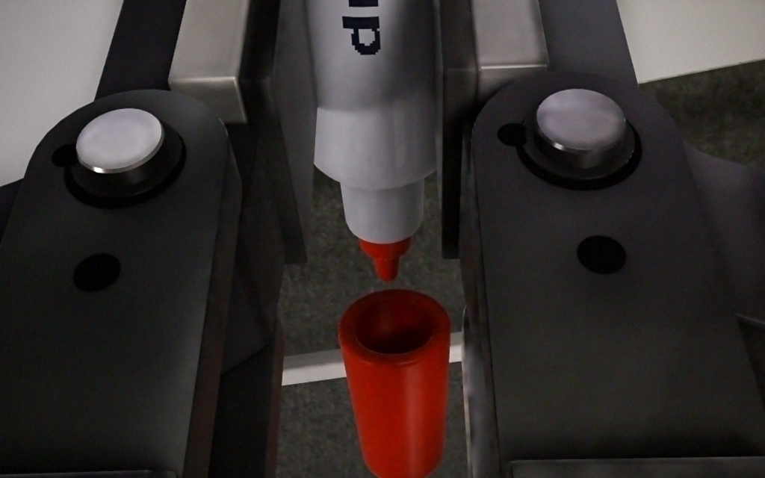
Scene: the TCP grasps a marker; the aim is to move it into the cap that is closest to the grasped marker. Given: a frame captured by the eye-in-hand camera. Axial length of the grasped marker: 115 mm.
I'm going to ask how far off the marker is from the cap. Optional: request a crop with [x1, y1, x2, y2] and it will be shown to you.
[240, 110, 600, 470]
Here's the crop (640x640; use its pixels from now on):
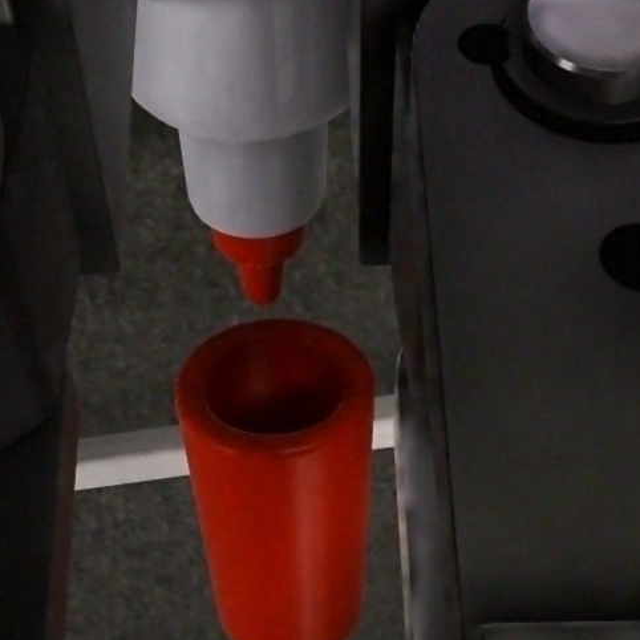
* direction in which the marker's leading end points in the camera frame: [0.04, 0.72, 0.70]
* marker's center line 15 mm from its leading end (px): (255, 165)
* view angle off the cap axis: 47 deg

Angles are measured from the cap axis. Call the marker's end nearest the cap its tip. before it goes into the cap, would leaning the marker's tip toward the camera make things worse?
no

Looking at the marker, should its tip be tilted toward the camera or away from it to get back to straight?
toward
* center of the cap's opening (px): (274, 378)

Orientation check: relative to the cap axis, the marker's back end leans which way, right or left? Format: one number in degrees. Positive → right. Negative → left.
1
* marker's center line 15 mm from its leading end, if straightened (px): (252, 149)
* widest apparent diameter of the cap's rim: 146 px
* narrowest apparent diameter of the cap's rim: 99 px
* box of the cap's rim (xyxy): [201, 331, 346, 430]

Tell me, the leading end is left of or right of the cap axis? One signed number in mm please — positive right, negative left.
0

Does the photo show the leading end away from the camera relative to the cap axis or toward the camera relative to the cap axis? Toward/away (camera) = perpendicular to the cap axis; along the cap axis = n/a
away

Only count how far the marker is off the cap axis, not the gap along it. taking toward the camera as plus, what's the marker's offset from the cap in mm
-3 mm
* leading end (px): (263, 307)
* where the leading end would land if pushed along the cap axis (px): (267, 356)
